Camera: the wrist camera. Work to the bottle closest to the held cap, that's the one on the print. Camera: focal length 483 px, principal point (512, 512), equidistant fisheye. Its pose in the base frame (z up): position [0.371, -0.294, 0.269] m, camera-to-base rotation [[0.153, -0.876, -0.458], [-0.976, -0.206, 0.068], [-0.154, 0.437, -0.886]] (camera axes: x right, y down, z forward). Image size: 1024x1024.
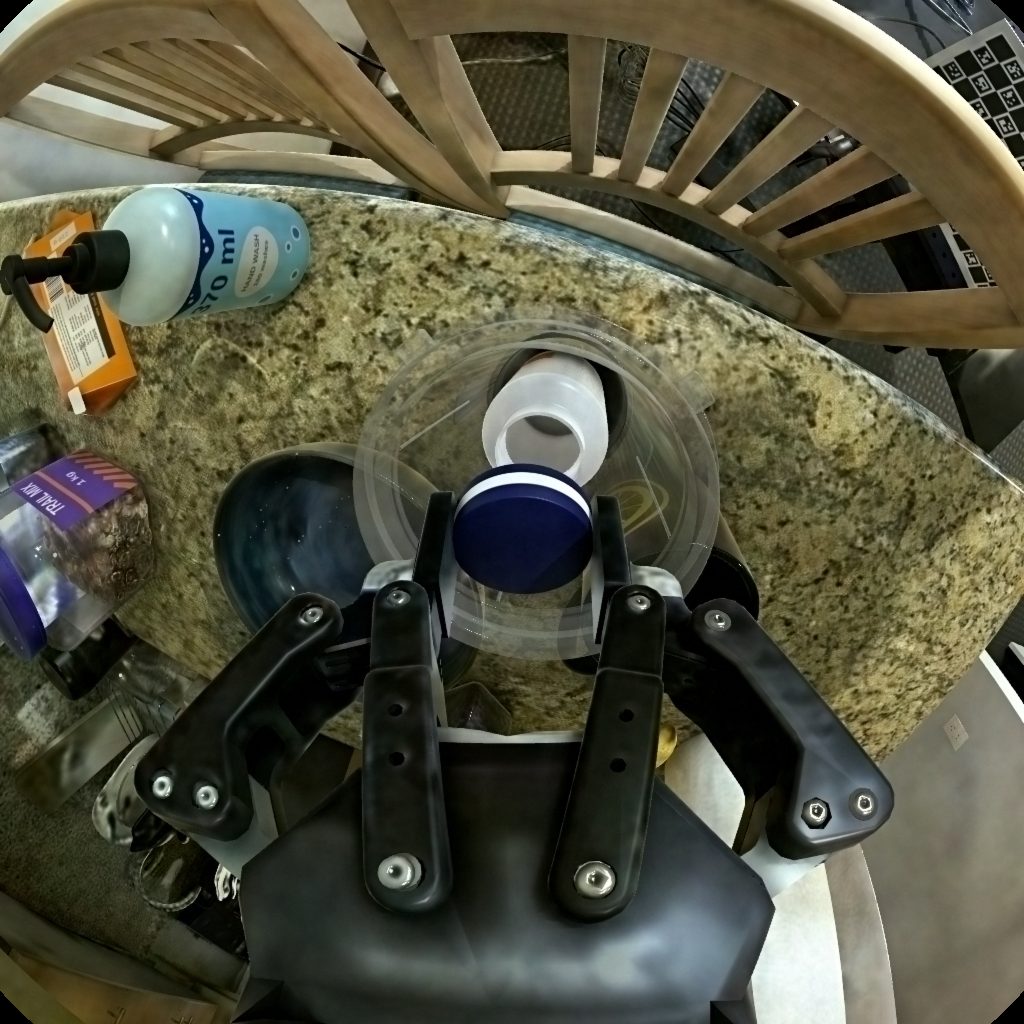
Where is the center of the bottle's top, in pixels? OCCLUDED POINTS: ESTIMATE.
(539, 455)
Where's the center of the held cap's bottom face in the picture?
(523, 517)
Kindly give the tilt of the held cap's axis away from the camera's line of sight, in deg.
43°
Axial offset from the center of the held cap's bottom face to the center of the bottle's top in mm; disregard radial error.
34.4 mm
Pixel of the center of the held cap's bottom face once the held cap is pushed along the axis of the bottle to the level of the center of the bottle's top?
(536, 474)
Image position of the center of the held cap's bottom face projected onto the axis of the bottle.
(526, 495)
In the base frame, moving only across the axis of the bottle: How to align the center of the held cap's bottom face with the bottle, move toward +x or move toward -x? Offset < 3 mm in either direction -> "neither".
+x
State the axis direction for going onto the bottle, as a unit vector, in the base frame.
[0.00, 0.00, -1.00]
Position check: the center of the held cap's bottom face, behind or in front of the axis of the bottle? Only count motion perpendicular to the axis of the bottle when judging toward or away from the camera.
behind
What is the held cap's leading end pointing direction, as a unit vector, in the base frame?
[0.25, 0.14, -0.96]
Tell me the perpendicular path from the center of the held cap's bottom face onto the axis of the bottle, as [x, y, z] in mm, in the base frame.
[7.4, 0.3, 0.0]
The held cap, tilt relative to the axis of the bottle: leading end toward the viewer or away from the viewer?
toward
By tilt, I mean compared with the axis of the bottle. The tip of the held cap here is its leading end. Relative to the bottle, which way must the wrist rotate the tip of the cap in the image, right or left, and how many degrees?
Right, 10 degrees
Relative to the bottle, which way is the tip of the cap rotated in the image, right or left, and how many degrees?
Left, 10 degrees
